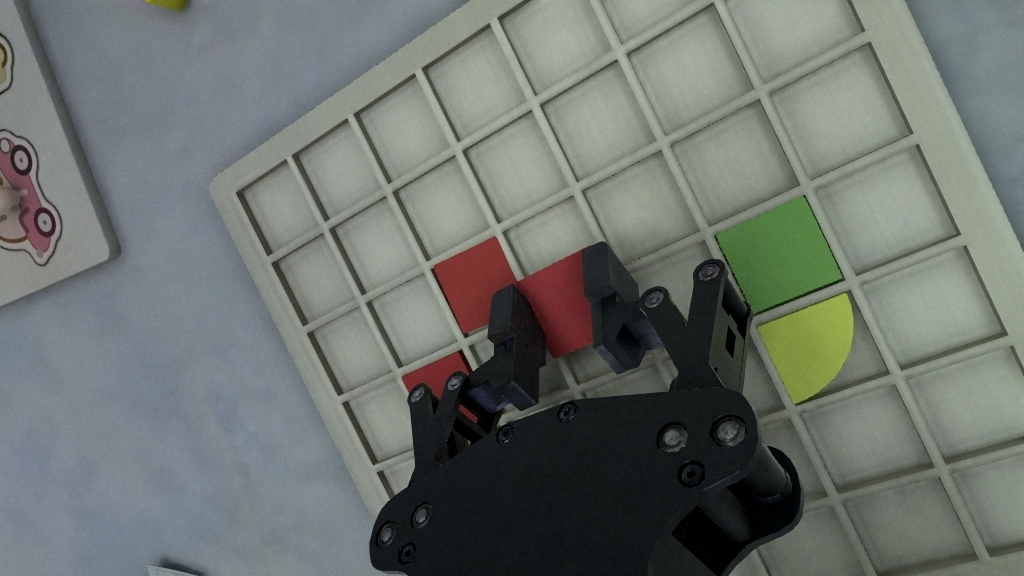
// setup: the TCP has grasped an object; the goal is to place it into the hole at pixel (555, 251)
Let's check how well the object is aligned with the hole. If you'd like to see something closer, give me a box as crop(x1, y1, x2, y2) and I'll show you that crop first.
crop(440, 160, 730, 450)
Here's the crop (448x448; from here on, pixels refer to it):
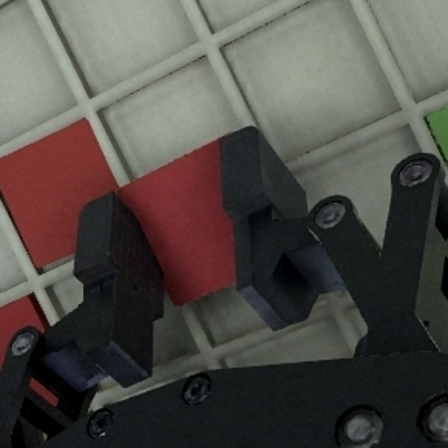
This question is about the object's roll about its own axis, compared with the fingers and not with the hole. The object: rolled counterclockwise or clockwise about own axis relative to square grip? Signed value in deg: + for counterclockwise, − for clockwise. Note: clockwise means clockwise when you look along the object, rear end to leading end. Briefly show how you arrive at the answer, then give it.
Across its leading end, its midline runs from (175, 159) to (237, 278)
Square in the fingers, that would run from (176, 158) to (236, 279)
So it's rolled about 1° counterclockwise
Final answer: 1
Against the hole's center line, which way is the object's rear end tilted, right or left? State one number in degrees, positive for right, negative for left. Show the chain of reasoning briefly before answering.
Leading end at (206, 219)
10 mm back along its center line: (191, 232)
If it were straight, that would be at (194, 230)
The difference has a component of 3.2 px left
At about 5.4 px/mm, that's 3.2 / 5.4 = 0.6 mm
Its rear end leans asin(0.6 / 10) = 3° that way, so its leading end points right
Final answer: -3
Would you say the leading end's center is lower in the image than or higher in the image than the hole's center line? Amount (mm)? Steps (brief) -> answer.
Leading end at (206, 219), hole at (178, 141)
Gap along the axis ≈ 14.7 mm
Pushed straight in, it lands at (222, 204)
Its miss has a component of 60.6 px toward the bottom of the picture
Scale that way ≈ 4.8 px/mm
Offset = 60.6 / 4.8 = 12.6 mm
Final answer: lower, 12.6 mm
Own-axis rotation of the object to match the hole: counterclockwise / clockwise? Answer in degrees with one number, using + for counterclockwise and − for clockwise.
-1
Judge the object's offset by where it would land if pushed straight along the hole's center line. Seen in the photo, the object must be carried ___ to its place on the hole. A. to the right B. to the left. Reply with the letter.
B
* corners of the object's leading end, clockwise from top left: (120, 186), (234, 129), (297, 253), (180, 302)
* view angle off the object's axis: 21°
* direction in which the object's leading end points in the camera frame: [0.37, -0.22, 0.91]
